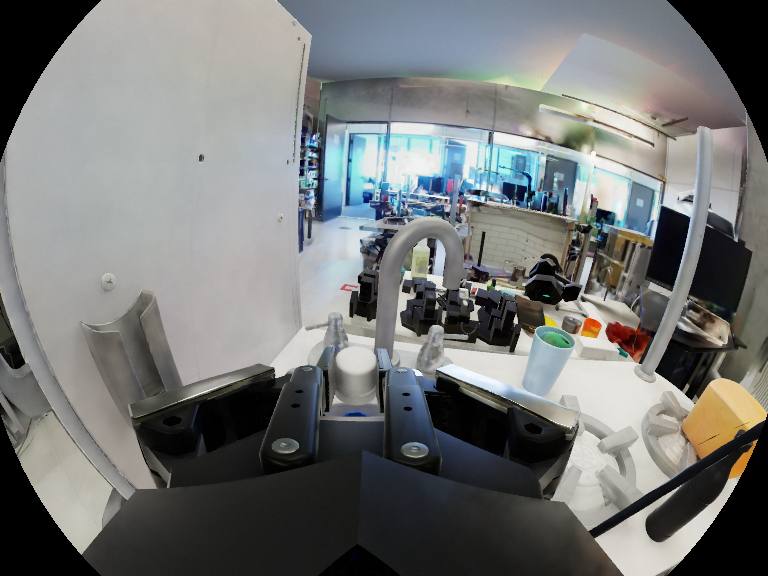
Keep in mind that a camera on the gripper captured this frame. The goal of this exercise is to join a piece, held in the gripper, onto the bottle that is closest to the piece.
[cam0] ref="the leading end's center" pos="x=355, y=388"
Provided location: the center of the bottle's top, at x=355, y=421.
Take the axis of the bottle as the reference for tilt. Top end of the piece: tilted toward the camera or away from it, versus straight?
Toward
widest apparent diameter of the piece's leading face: 45 px
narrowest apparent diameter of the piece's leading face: 33 px
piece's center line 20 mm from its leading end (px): x=356, y=363
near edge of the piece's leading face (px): x=355, y=405
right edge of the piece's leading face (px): x=378, y=388
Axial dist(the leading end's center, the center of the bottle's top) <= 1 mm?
no
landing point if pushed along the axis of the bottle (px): x=355, y=420
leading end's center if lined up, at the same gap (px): x=356, y=389
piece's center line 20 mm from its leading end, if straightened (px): x=356, y=360
